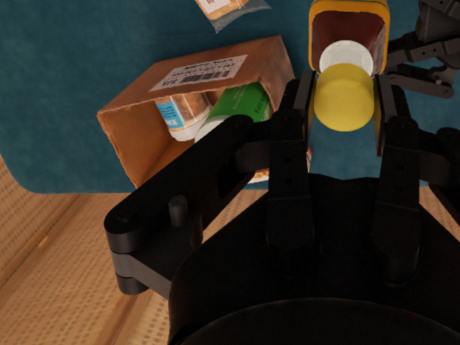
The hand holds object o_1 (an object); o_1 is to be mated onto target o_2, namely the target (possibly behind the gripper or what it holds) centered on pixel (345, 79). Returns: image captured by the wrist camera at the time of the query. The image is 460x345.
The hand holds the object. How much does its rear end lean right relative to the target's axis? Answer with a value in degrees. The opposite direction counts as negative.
0.1
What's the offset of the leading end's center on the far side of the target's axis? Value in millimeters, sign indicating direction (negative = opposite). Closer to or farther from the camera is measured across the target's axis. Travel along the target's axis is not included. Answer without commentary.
-2.0
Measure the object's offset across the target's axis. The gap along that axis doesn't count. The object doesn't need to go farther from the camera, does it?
Yes, it does.
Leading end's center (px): (344, 88)
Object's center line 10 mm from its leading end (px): (344, 99)
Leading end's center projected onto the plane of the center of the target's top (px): (345, 76)
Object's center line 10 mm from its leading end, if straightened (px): (344, 98)
